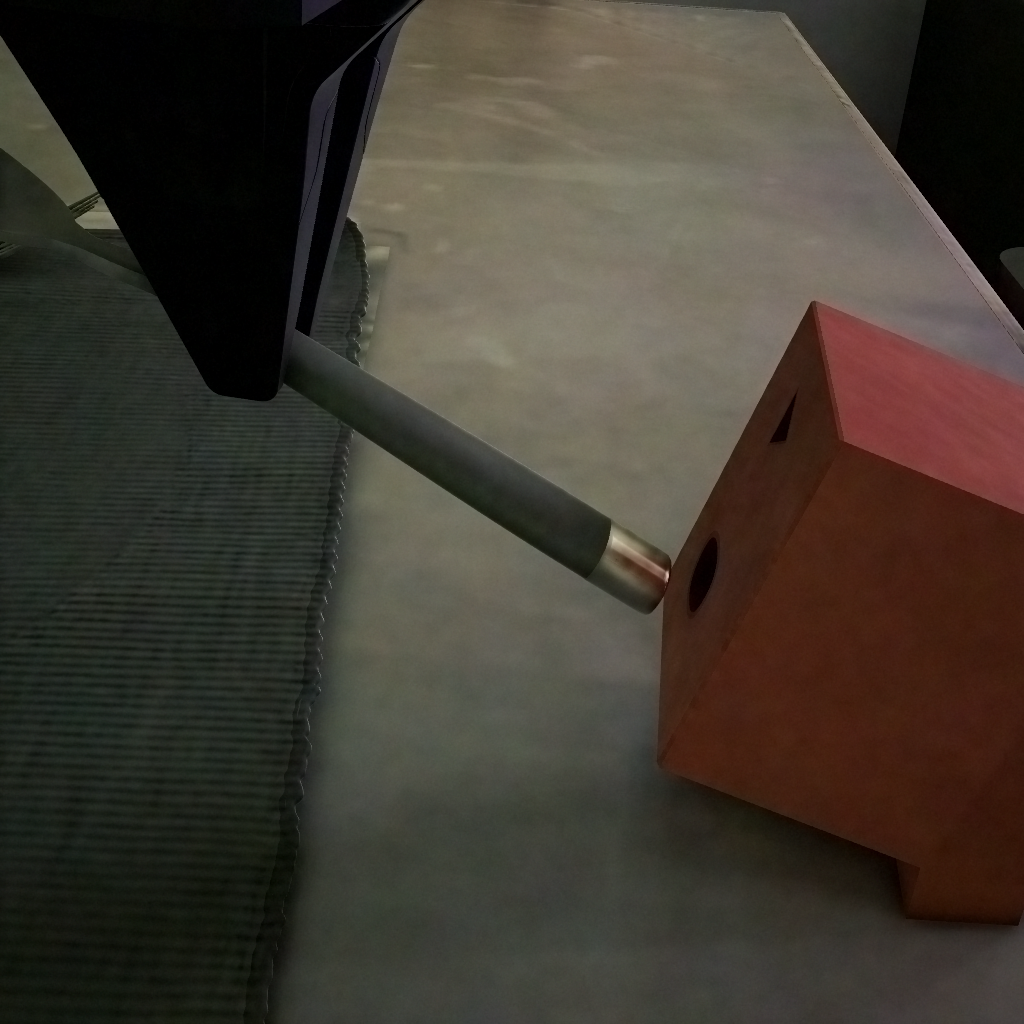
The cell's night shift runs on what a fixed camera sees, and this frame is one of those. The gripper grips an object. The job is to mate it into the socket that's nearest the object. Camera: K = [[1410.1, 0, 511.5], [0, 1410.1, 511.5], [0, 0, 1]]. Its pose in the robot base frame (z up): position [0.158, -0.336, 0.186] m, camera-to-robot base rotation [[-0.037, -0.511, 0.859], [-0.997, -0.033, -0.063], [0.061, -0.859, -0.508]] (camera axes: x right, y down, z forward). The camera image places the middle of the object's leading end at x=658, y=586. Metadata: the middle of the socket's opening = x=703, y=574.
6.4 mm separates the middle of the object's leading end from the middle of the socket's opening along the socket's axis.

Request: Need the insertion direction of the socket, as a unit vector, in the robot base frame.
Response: [-0.16, -0.94, -0.30]
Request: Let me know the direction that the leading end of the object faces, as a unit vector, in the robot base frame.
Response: [-0.16, -0.89, -0.44]
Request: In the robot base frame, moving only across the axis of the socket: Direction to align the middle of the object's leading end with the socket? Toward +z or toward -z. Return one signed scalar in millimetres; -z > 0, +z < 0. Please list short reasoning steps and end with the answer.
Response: Move toward the bottom of the picture ≈ -4.6 mm, along [-0.46, 0.34, -0.82]
Move further from the camera ≈ 0.1 mm, along [0.87, 0.01, -0.49]
z: -4.6 × -0.82 + 0.1 × -0.49 = 3.7 mm
Answer: -3.7
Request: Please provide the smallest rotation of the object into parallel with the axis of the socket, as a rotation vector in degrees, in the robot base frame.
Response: [-8, 1, 1]
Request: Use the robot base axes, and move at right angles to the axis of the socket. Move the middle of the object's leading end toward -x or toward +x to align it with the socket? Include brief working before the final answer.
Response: Move toward the bottom of the picture ≈ -4.6 mm, along [-0.46, 0.34, -0.82]
Move further from the camera ≈ 0.1 mm, along [0.87, 0.01, -0.49]
x: -4.6 × -0.46 + 0.1 × 0.87 = 2.2 mm
Answer: +x
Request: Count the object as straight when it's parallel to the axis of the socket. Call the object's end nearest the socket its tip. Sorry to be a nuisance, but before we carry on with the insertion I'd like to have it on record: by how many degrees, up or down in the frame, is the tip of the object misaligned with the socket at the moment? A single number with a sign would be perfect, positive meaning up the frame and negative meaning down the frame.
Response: -8°
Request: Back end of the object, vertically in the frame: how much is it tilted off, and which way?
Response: 8°, up
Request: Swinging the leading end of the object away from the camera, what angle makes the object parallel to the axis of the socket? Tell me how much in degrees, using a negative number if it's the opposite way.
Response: -4
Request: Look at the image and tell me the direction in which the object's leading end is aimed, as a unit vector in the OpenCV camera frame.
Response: [0.86, 0.49, 0.14]
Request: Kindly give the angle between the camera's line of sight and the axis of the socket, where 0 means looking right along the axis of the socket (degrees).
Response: 78 deg
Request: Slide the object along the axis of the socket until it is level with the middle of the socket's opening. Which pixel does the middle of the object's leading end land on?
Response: x=693, y=599
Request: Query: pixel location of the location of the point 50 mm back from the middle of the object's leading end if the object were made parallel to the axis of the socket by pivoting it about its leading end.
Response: x=382, y=477
